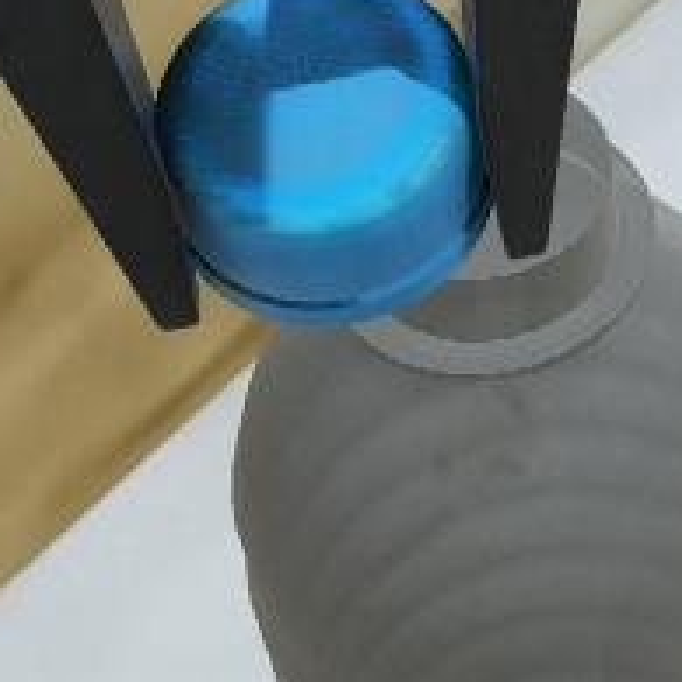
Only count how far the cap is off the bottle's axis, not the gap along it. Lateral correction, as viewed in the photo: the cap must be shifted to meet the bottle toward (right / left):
Right
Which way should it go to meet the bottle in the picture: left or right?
Right
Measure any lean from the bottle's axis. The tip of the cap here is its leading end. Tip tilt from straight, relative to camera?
4° away from the camera.
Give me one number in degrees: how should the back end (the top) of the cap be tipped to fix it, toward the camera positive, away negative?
-4°
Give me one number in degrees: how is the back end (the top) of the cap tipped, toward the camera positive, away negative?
+4°
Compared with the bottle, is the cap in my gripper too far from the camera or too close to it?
It's too close to the camera.
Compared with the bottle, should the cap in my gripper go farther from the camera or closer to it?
It should go farther from the camera.
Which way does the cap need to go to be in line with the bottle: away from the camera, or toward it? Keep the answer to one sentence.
It needs to go away from the camera.
